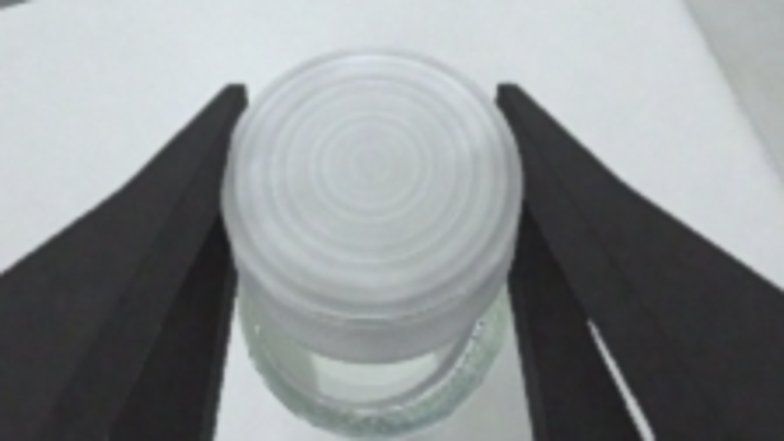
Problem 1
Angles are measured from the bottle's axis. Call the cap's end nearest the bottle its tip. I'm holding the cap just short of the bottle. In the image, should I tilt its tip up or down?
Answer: Up

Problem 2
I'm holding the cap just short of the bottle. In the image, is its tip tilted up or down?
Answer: Down

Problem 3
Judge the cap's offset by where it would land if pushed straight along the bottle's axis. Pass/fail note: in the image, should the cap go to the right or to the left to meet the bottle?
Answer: To the left

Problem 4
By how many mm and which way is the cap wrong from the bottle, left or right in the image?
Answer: 3 mm right

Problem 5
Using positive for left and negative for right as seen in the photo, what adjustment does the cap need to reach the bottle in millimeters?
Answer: +3 mm

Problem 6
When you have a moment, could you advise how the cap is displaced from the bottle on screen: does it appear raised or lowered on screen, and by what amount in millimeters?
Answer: Raised, 8 mm

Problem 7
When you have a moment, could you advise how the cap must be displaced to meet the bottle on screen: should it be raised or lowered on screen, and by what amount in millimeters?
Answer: Lowered, 8 mm
